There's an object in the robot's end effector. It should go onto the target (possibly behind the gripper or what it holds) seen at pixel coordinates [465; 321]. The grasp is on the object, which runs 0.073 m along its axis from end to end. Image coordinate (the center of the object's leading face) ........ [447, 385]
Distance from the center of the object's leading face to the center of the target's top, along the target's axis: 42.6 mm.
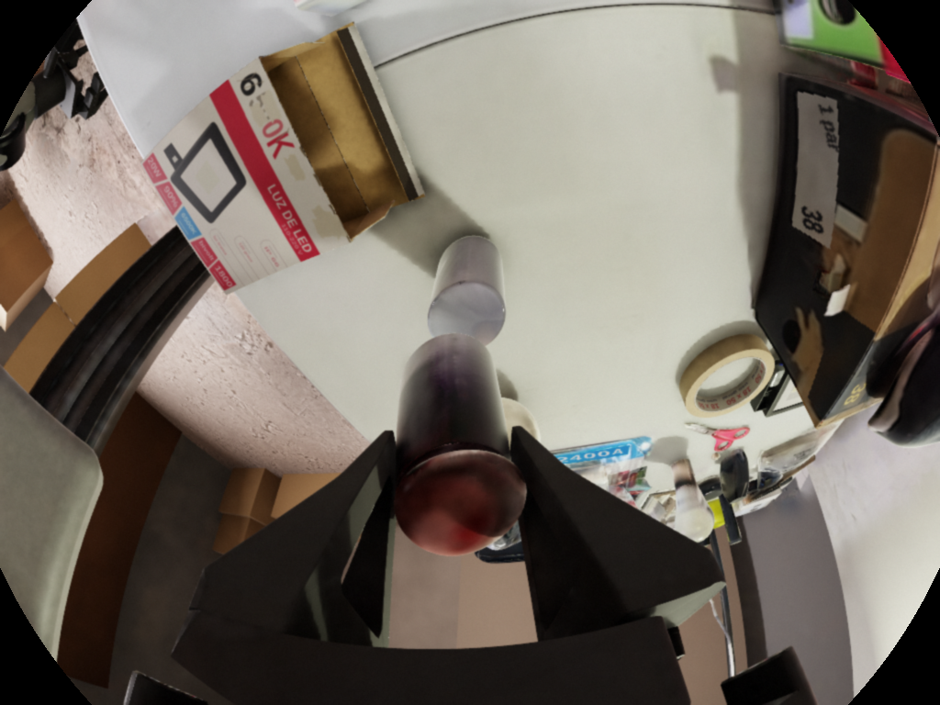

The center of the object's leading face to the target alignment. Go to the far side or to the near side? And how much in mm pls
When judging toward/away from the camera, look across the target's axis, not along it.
0 mm
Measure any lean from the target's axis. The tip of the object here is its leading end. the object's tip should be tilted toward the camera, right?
yes
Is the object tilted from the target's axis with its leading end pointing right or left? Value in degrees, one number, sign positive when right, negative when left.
-5
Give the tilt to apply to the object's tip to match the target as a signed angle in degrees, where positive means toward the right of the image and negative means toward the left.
+5°
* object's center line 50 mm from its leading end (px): [452, 472]
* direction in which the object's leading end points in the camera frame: [-0.08, -0.47, 0.88]
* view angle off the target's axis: 41°
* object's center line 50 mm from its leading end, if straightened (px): [436, 496]
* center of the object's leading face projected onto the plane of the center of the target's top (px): [454, 319]
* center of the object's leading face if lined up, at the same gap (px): [461, 386]
